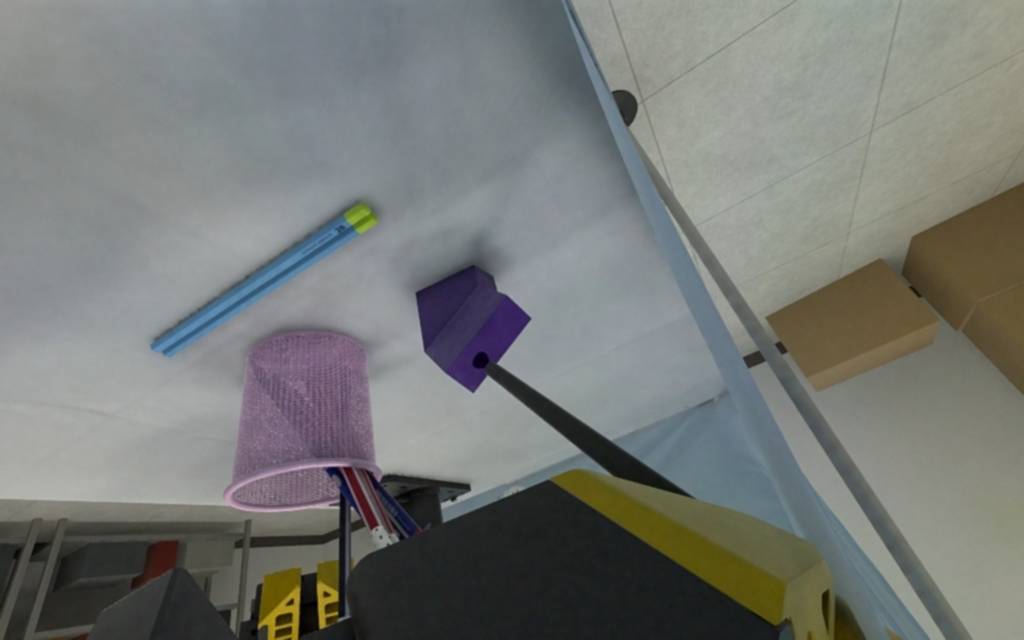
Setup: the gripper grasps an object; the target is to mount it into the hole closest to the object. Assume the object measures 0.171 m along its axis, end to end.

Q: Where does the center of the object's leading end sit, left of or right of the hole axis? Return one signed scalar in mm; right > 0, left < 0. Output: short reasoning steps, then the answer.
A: Leading end at [491, 368], hole at [481, 360]
Gap along the axis ≈ 22.2 mm
Pushed straight in, it lands at [474, 356]
Its miss has a component of 6.2 px left
Scale that way ≈ 1.73 px/mm
Offset = 6.2 / 1.73 = 3.6 mm
Answer: -3.6
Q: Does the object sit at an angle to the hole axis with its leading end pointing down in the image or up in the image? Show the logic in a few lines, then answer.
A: Leading end at [491, 368]
50 mm back along its center line: [531, 398]
If it were straight, that would be at [543, 408]
The difference has a component of 11.6 px up in the image
At about 2.38 px/mm, that's 11.6 / 2.38 = 4.9 mm
Its tail end leans asin(4.9 / 50) = 6° that way, so its leading end points down in the image
Answer: down
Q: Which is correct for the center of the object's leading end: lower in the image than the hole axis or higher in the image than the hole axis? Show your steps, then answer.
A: Leading end at [491, 368], hole at [481, 360]
Gap along the axis ≈ 22.2 mm
Pushed straight in, it lands at [474, 356]
Its miss has a component of 5.6 px up in the image
Scale that way ≈ 1.75 px/mm
Offset = 5.6 / 1.75 = 3.2 mm
Answer: higher
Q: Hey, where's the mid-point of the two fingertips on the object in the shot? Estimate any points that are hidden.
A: [792, 555]
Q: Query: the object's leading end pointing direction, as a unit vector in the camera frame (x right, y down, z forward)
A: [-0.36, -0.12, 0.93]
